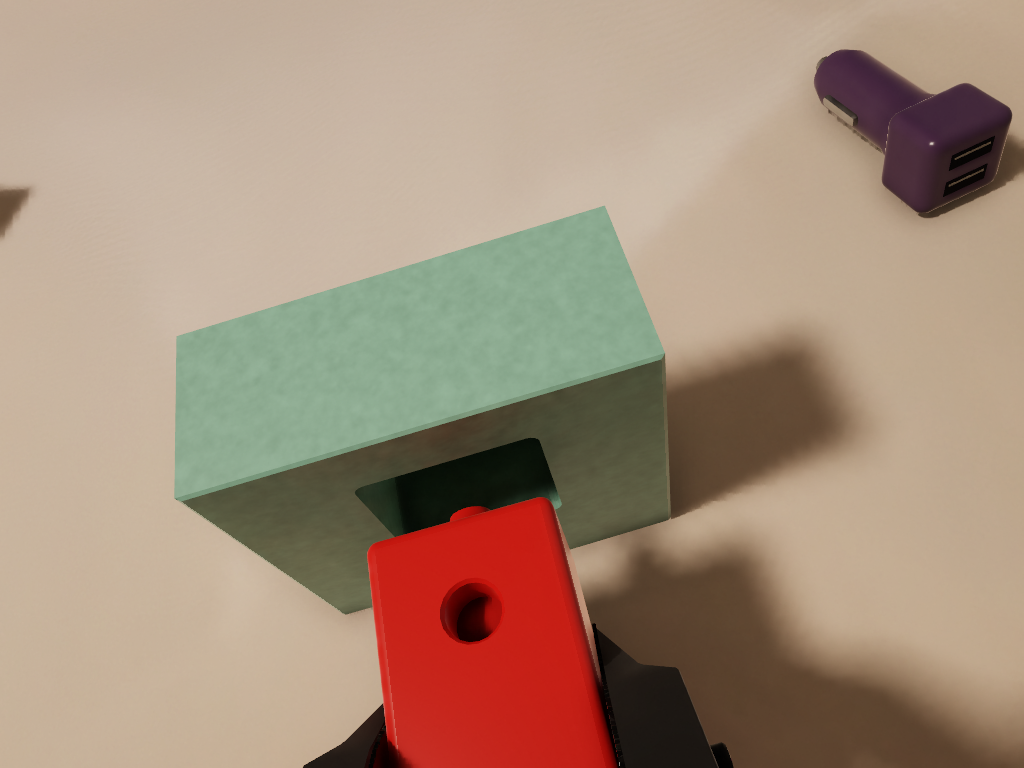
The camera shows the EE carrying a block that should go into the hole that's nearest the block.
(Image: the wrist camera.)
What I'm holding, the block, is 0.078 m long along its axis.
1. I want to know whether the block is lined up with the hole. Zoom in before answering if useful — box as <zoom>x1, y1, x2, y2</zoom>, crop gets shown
<zoom>190, 208, 750, 768</zoom>
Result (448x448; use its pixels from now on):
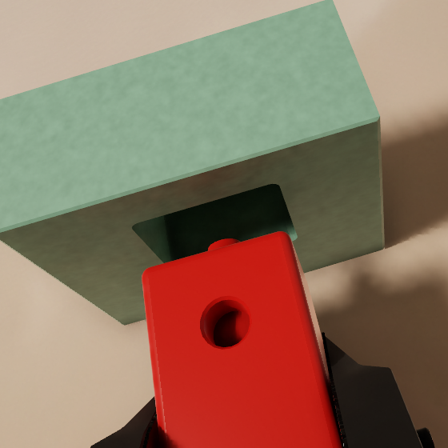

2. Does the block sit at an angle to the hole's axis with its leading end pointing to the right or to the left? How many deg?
1° right

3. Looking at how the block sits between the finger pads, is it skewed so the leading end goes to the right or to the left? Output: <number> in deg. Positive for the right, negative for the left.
0

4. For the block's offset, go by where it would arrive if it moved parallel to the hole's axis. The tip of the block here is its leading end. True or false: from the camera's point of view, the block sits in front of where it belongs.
True

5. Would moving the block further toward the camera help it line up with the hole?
No

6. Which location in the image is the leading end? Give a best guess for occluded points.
(223,243)

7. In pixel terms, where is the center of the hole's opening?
(221,233)

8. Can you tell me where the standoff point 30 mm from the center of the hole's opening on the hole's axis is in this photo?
(245,347)

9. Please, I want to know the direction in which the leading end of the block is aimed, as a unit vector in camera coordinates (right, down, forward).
[-0.20, -0.81, 0.55]

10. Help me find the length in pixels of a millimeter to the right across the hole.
3.8

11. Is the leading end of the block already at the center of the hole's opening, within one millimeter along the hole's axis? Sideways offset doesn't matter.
no

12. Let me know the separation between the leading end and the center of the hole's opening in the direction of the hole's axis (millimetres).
4

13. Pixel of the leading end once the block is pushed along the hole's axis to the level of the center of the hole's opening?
(220,229)
